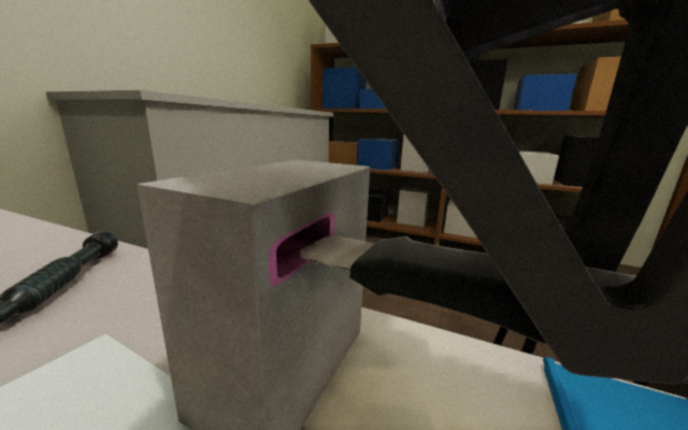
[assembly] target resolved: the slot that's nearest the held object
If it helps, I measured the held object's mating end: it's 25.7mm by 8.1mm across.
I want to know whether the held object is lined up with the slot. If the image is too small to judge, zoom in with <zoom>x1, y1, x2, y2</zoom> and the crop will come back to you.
<zoom>200, 50, 580, 430</zoom>
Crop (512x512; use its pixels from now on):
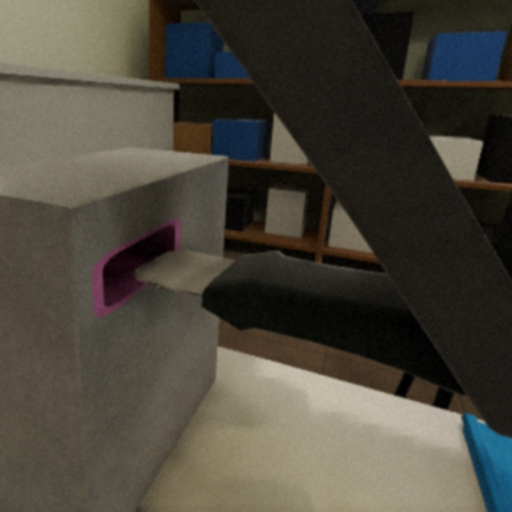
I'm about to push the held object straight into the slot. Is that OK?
Not yet. Twist the held object 5° counterclockwise, as seen from its rear end. Then slide it straight in.
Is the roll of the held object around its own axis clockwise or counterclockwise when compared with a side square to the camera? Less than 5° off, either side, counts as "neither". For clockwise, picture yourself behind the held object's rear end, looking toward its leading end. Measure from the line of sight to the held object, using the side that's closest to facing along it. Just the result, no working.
Counterclockwise
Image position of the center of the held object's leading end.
[151, 260]
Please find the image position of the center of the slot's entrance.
[144, 261]
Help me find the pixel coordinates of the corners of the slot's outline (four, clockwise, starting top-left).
[102, 261], [175, 221], [174, 261], [104, 312]
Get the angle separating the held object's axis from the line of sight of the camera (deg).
63
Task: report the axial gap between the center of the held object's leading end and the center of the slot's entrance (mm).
2
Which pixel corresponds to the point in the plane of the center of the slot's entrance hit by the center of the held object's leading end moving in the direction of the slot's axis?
[144, 259]
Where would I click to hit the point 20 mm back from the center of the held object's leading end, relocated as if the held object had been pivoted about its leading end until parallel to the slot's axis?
[244, 281]
